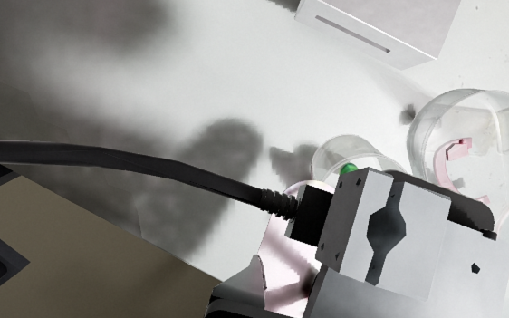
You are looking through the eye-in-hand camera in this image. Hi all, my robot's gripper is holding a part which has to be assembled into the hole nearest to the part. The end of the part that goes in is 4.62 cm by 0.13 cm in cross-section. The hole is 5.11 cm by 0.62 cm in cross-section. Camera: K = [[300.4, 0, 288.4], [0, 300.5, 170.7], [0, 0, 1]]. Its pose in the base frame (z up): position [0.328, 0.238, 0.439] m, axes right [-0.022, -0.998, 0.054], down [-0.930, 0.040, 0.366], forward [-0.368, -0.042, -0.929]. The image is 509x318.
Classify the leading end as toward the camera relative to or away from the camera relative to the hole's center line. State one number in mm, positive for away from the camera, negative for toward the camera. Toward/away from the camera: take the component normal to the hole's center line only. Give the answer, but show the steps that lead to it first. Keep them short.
Leading end at (322, 181), hole at (353, 34)
Gap along the axis ≈ 90.9 mm
Pushed straight in, it lands at (376, 43)
Its miss has a component of 1.2 px away from the camera
Scale that way ≈ 0.69 px/mm
Offset = 1.2 / 0.69 = 1.7 mm
So: 1.7
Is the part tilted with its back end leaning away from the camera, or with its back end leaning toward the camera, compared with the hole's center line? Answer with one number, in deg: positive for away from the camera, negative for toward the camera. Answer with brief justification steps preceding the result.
If it were straight, the part would be seen about 94° from end-on
It's seen about 94° from end-on
Its back end leans 94 - 94 = 0°
So: 0
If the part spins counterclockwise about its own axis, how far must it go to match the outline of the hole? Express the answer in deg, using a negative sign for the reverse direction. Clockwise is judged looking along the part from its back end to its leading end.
-1
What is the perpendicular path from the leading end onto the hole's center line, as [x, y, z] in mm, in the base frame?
[5.4, 13.8, -2.2]
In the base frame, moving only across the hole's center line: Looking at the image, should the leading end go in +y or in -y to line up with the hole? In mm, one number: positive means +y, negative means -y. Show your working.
Move right ≈ -14.9 mm, along [-0.32, -0.91, 0.25]
Move away from the camera ≈ -1.7 mm, along [-0.33, -0.15, -0.93]
y: -14.9 × -0.91 + -1.7 × -0.15 = 13.8 mm
So: 13.8
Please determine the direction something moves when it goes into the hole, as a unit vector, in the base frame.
[0.89, -0.39, -0.25]
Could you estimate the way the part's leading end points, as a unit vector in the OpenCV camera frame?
[0.34, -0.94, -0.07]
